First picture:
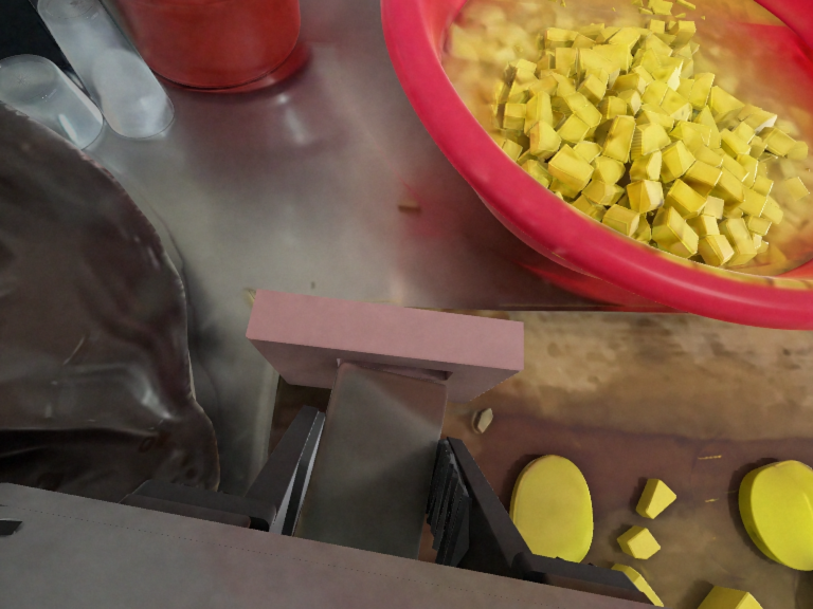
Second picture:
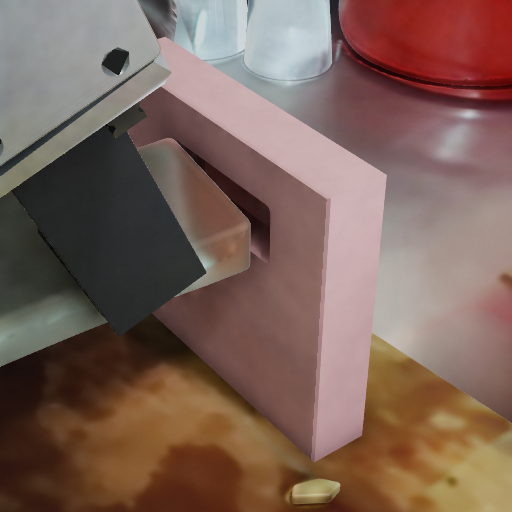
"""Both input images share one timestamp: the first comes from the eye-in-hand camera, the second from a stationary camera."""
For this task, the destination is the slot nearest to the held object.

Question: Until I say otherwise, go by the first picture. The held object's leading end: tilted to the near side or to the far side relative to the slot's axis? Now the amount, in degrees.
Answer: Near side, 3°
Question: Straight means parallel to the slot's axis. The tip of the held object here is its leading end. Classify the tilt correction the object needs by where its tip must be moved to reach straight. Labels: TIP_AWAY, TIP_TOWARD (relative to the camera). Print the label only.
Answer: TIP_AWAY
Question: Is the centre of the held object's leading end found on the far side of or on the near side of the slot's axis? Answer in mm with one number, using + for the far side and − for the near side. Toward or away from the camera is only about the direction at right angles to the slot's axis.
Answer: -1
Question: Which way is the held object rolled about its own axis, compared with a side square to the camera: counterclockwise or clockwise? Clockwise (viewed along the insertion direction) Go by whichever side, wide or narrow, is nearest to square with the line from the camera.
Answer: Clockwise
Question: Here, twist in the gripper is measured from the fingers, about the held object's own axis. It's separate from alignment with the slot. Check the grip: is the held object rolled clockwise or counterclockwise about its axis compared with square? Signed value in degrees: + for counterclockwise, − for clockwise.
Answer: -3
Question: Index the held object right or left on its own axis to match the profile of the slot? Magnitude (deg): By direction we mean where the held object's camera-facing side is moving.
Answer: Left, 7°
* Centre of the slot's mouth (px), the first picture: x=394, y=370
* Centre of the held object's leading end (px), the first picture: x=393, y=374
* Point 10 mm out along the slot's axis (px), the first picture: x=392, y=393
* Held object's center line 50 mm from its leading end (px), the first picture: x=366, y=499
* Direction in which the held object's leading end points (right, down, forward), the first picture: [0.20, -0.93, 0.31]
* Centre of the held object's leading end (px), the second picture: x=212, y=200
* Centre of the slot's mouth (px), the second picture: x=219, y=199
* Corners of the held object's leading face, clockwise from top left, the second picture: x=174, y=134, x=254, y=222, x=252, y=268, x=176, y=179
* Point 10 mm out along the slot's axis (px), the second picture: x=191, y=210
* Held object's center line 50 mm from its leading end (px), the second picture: x=55, y=258
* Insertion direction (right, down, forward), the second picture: [0.80, -0.34, 0.50]
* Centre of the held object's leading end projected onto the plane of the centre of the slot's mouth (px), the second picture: x=218, y=197
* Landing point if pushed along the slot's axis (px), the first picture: x=394, y=369
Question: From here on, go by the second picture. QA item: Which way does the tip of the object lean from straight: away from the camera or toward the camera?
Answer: The tip leans 7° toward the camera.
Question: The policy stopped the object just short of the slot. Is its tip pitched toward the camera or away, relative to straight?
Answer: Its tip is pitched toward the camera.
